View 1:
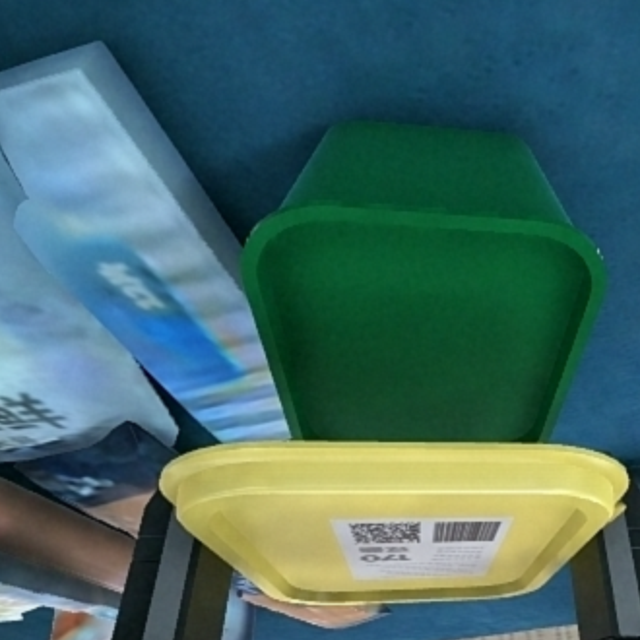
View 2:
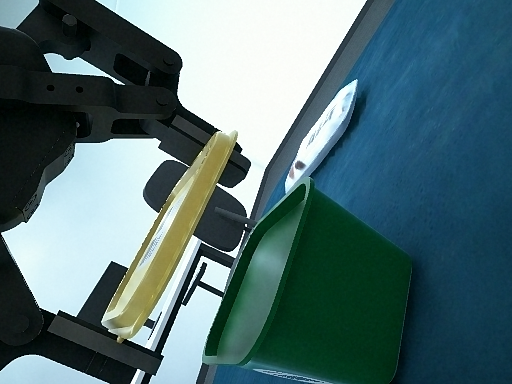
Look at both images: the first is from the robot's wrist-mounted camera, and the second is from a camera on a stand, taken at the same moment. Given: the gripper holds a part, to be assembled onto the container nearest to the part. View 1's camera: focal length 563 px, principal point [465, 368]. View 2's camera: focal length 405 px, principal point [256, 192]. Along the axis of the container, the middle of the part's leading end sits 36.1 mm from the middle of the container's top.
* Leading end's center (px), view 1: [408, 535]
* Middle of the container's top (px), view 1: [426, 375]
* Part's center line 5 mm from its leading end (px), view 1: [408, 559]
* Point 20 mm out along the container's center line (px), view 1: [425, 447]
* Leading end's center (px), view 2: [170, 239]
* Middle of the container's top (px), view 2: [250, 274]
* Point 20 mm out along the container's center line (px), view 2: [207, 254]
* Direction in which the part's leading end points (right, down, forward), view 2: [0.84, 0.49, 0.23]
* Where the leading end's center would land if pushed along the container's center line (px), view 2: [254, 278]
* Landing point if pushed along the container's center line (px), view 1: [412, 399]
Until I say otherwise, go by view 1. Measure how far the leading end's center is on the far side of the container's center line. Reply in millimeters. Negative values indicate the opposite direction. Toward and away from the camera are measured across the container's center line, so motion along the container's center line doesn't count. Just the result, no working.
9.7
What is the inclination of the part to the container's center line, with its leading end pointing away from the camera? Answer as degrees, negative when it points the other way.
-8
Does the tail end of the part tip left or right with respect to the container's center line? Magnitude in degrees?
Right, 1 degree
